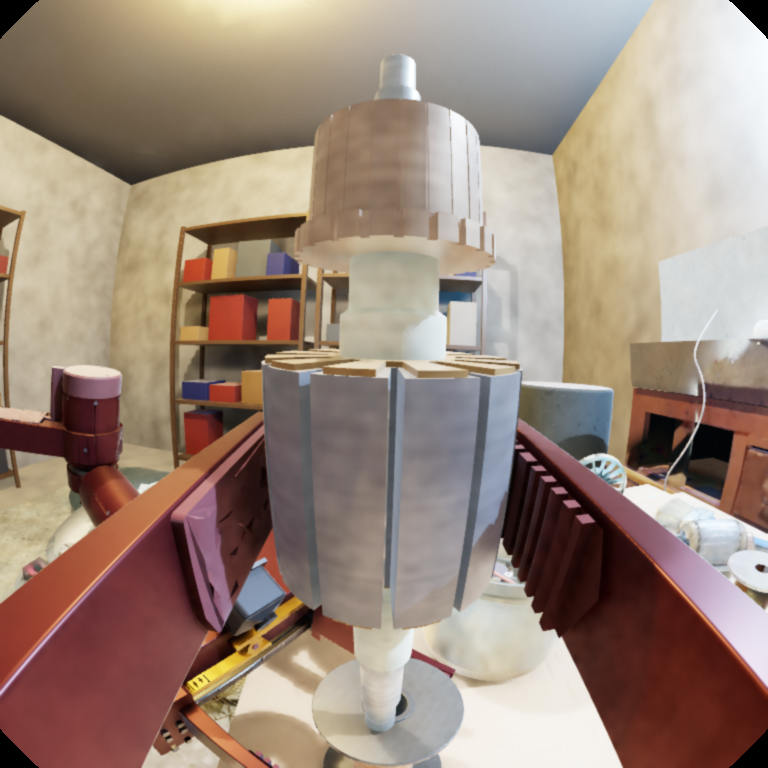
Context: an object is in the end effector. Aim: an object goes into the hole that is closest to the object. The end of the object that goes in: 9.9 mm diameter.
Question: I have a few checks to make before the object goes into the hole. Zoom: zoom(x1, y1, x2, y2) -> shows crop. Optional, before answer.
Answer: zoom(310, 648, 430, 768)
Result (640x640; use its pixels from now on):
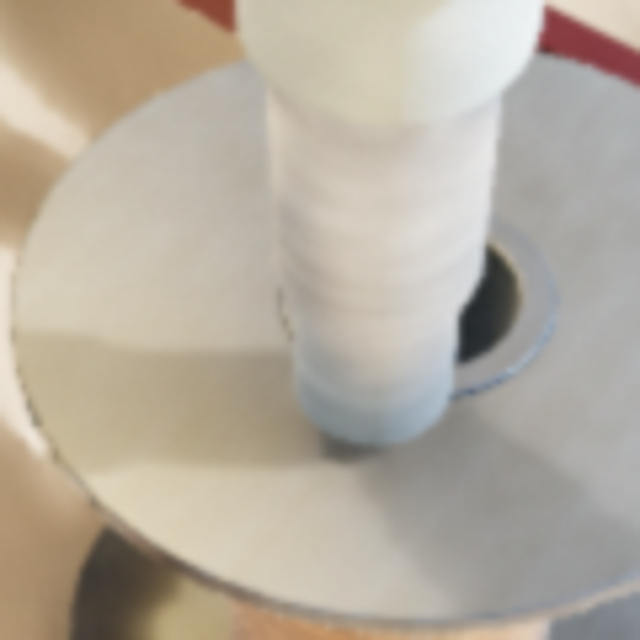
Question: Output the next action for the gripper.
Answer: Swing the object's back end 5 deg away from the camera, pivoting on its lower end. Shift the object 2.5 mm right and 9.9 mm away from the camera. Then slide it straight in.
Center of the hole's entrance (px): (418, 294)
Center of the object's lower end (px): (372, 390)
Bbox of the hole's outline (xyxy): [316, 223, 519, 369]
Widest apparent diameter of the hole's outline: 203 px
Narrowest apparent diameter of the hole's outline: 145 px
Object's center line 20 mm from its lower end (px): (378, 250)
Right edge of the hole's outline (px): (519, 297)
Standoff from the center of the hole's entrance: 1.5 mm
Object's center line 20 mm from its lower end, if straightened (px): (382, 229)
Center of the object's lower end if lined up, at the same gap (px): (419, 283)
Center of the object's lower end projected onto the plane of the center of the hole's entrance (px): (372, 400)
